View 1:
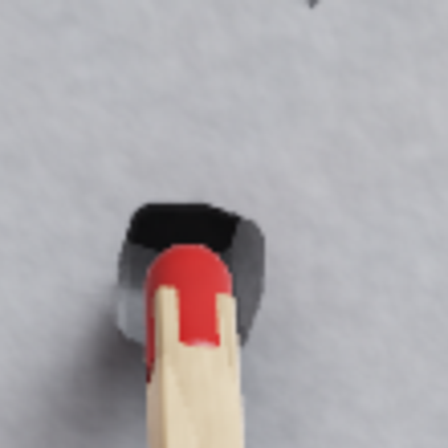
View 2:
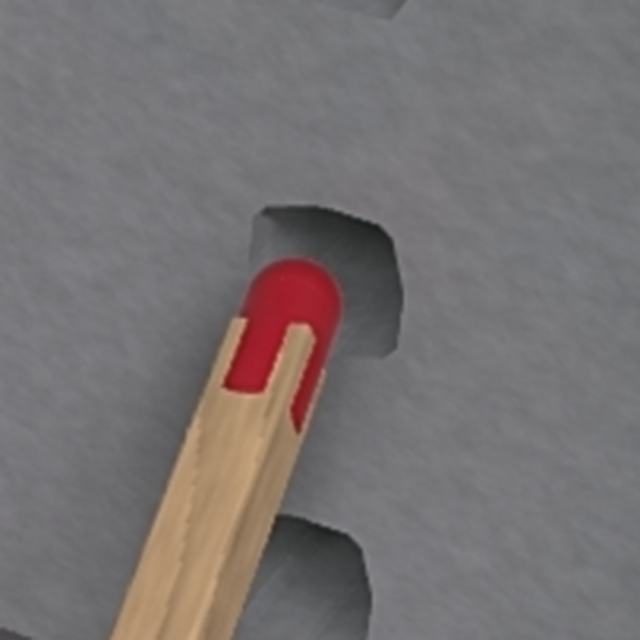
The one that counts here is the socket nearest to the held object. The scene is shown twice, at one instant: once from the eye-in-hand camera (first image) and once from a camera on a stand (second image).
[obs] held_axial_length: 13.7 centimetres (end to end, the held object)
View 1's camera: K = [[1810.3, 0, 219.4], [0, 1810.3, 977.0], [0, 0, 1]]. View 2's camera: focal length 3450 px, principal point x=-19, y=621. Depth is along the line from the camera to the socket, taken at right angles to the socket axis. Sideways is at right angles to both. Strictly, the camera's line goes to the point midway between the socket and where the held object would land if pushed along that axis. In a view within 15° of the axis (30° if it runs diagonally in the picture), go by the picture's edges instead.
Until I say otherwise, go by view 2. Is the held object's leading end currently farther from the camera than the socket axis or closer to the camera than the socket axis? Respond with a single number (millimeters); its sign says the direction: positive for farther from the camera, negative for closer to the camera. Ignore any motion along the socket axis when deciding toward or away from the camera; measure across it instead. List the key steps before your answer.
View 2: leading end at x=307, y=268, socket at x=325, y=282
View 1: leading end at x=186, y=261, socket at x=190, y=280
Let g be the gap along the axis, d the offset away from view 2's camera, and s the offset to the right in view 2
s ≈ -1.7 mm
In view 2 it looks 0.1 mm out along the axis: 0.61 g + 0.79 d = 0.1
In view 1 it looks -0.2 mm across the axis (right is positive): -0.8 d + 0.6 s = -0.2
Solving: g = 1.5 mm, d = -1.0 mm
=> -1.0
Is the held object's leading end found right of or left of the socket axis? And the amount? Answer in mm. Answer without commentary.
1.7 mm left
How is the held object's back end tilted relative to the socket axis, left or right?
Right
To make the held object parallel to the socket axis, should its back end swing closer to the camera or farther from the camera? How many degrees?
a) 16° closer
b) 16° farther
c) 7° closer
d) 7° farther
a
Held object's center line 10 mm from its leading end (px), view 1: x=190, y=345
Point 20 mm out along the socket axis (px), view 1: x=196, y=354
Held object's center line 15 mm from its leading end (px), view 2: x=246, y=432
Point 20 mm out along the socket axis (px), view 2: x=206, y=413
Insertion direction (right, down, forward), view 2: [0.48, -0.52, 0.70]
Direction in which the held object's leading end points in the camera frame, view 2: [0.33, -0.83, 0.45]
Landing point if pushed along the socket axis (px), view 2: x=316, y=258
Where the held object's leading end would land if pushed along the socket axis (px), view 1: x=186, y=256
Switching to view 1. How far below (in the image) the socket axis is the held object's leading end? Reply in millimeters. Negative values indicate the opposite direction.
-1.9
